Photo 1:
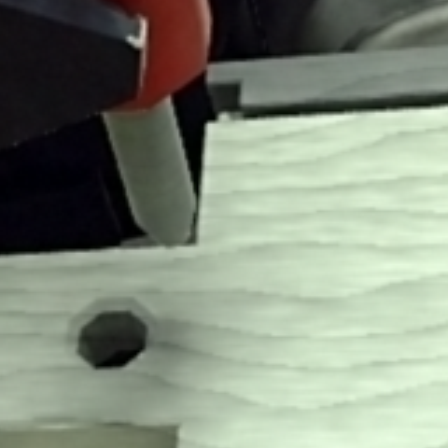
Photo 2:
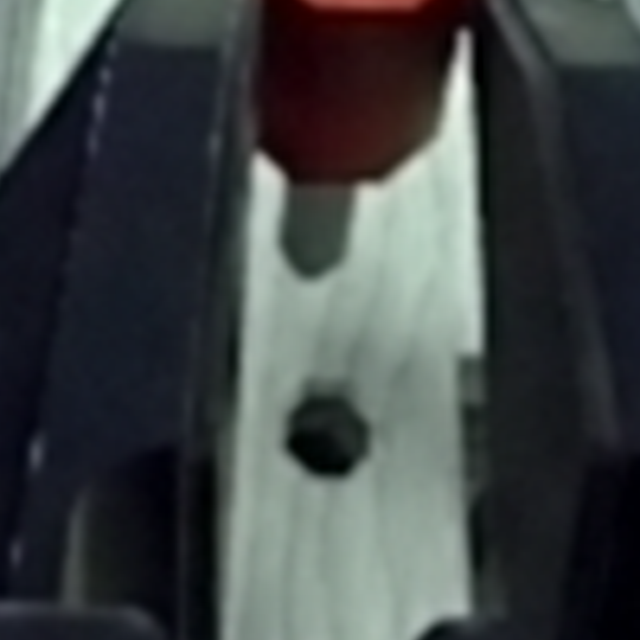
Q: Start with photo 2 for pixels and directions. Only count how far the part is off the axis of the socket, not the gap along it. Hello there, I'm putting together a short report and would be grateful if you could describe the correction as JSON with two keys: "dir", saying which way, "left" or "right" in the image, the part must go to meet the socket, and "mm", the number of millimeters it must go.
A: {"dir": "right", "mm": 5.3}
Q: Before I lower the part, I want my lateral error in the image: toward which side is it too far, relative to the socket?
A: The left.
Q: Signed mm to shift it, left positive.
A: -5.3 mm
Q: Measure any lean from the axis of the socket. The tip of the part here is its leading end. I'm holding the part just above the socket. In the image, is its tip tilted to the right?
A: Yes
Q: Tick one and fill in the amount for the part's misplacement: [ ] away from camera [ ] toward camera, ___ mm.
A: Away from camera, 7.4 mm
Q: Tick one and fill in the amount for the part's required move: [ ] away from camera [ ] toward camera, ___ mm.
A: Toward camera, 7.4 mm
